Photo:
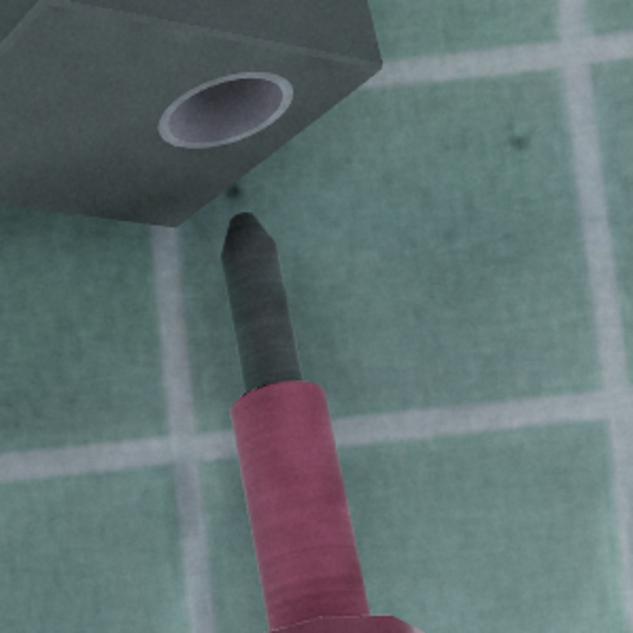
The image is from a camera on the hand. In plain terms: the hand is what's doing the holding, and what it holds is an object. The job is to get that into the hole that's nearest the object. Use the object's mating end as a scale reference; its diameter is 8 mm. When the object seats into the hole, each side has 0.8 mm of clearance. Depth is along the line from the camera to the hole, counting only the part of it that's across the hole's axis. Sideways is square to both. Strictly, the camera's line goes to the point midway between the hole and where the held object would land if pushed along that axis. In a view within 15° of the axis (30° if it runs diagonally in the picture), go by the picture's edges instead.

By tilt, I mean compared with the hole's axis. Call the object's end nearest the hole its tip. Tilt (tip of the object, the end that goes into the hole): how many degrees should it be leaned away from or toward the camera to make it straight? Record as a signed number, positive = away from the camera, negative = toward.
-6°

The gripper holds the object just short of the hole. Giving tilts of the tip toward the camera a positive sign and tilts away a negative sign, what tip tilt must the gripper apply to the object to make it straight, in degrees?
+6°

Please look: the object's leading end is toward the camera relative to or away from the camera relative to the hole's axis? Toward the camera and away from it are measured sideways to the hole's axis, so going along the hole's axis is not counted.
Away

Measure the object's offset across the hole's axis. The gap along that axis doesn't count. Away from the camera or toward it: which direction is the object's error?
Away from the camera.

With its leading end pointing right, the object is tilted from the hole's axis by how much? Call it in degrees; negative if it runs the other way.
1

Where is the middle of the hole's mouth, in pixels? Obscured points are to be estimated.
[224, 111]

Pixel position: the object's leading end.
[241, 216]

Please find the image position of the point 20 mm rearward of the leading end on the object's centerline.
[278, 407]

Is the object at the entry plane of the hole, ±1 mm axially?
No

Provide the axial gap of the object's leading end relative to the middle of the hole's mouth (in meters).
0.0054

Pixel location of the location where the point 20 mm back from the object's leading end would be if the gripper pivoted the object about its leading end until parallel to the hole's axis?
[283, 416]

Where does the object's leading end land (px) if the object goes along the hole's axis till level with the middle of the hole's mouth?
[230, 165]
